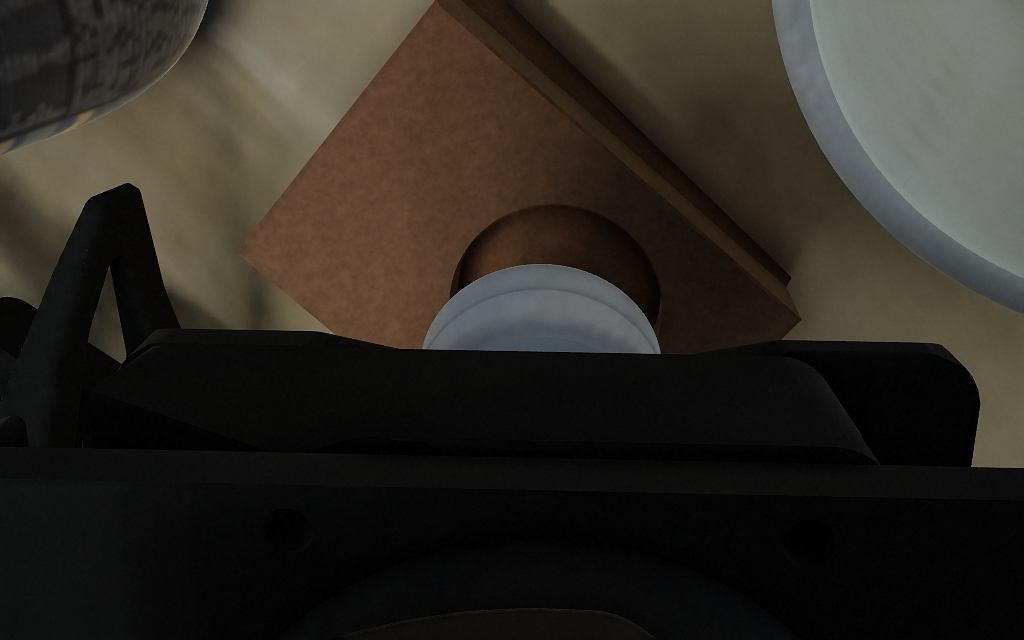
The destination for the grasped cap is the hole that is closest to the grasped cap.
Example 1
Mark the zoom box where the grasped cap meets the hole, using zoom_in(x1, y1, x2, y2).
zoom_in(410, 140, 870, 600)
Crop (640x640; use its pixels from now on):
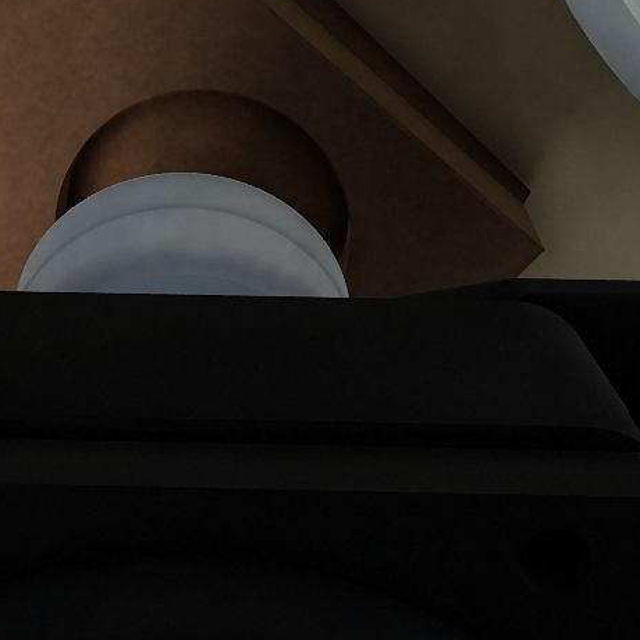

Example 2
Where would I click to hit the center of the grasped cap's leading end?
(181, 323)

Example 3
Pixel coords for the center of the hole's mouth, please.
(201, 235)

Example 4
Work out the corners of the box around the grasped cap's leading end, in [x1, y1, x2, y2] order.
[14, 170, 349, 462]

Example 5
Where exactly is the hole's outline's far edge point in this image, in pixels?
(167, 369)

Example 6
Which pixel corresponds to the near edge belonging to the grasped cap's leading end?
(222, 174)

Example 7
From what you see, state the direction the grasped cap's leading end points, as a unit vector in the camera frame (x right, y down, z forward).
[0.02, -0.45, 0.89]

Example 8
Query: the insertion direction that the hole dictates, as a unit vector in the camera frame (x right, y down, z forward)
[0.11, -0.29, 0.95]

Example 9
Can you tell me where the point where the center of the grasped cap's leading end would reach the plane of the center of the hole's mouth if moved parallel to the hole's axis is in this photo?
(203, 237)

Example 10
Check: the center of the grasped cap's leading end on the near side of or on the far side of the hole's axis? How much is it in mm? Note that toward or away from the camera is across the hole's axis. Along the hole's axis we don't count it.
Far side, 0.2 mm

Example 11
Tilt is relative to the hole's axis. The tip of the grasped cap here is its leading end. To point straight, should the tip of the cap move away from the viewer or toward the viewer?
away

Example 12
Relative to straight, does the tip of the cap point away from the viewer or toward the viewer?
toward

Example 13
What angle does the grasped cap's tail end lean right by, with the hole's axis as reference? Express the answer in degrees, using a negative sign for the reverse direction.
7

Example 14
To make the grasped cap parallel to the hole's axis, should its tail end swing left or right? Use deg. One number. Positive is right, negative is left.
-7
